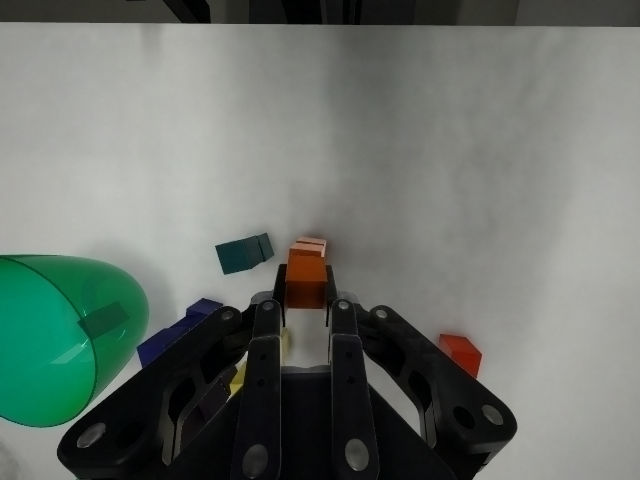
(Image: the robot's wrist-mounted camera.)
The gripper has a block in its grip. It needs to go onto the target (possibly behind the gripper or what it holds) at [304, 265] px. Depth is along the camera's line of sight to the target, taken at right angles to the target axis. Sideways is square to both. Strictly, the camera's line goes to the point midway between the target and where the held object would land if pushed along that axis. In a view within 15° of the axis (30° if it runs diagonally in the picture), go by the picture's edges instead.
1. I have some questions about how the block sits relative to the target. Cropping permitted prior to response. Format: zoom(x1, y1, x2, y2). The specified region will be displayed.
zoom(240, 220, 340, 320)
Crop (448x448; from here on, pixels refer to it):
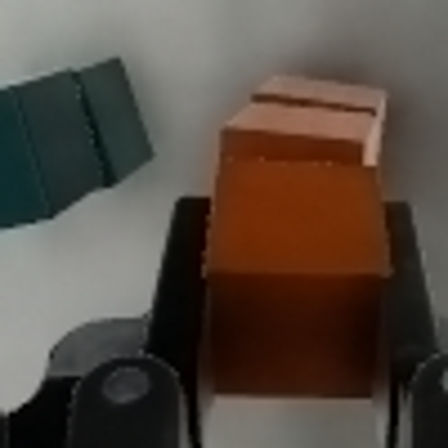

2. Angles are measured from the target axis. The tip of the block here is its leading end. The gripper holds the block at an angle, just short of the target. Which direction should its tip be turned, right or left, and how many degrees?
Right, 19 degrees

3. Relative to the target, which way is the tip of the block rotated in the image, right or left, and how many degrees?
Left, 19 degrees
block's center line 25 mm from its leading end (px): [293, 337]
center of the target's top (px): [287, 205]
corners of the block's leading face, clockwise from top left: [216, 156], [379, 163], [364, 281], [215, 276]
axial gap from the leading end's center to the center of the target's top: 9.4 mm
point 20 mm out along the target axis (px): [264, 241]

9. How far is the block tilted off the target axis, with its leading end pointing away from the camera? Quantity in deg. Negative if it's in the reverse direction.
-16

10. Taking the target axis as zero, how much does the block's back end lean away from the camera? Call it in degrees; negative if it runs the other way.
16
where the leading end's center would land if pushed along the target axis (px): [303, 206]
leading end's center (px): [294, 222]

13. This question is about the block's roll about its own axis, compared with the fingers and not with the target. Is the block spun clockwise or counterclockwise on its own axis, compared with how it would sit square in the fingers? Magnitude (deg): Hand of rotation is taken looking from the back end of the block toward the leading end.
clockwise, 2 degrees

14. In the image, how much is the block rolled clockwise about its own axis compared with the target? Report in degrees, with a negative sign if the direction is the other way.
1
